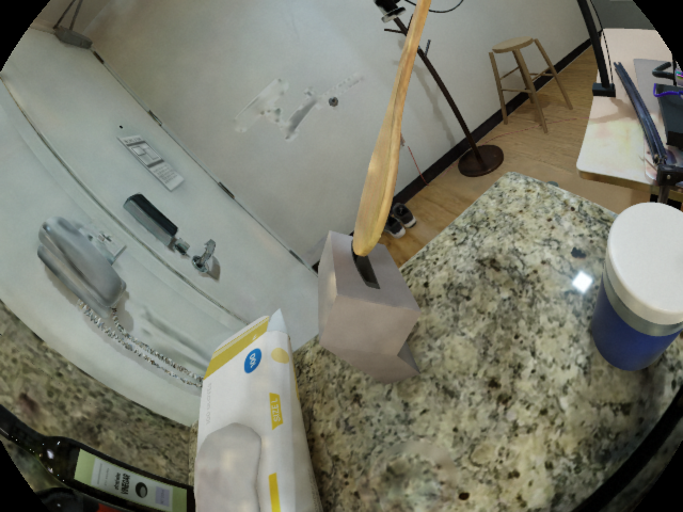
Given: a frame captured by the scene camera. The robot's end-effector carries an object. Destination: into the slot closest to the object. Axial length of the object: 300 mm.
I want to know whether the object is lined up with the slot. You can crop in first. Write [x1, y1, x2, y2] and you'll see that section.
[260, 0, 670, 410]
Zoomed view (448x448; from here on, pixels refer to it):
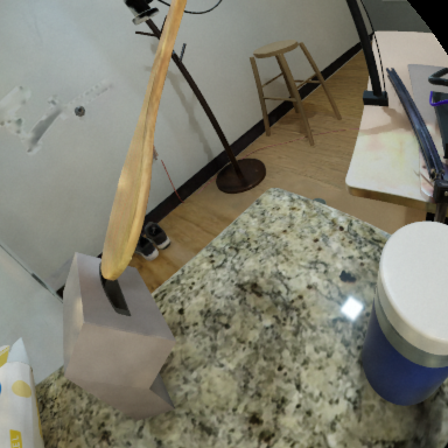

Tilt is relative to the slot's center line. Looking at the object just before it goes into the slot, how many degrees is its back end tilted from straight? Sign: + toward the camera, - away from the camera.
-8.5°

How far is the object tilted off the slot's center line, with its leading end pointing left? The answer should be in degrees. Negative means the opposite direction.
-3.6

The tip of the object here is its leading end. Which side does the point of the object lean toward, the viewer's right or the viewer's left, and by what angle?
The viewer's right, 3.6°

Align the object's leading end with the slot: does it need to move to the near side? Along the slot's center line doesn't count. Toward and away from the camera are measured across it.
No

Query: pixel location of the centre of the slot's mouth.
(110, 283)

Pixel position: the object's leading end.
(105, 277)

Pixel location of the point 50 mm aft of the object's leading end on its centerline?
(127, 200)

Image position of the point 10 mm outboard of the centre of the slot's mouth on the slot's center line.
(115, 270)

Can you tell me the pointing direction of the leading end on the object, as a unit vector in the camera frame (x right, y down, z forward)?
[-0.26, 0.93, 0.25]

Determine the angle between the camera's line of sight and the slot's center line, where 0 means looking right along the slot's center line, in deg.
67.5°

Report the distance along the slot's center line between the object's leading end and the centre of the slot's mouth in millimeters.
8.0 mm

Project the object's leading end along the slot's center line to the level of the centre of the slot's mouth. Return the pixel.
(101, 288)

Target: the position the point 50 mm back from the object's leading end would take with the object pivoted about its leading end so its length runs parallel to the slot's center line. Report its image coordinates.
(132, 202)

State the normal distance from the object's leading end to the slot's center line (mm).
12.7 mm
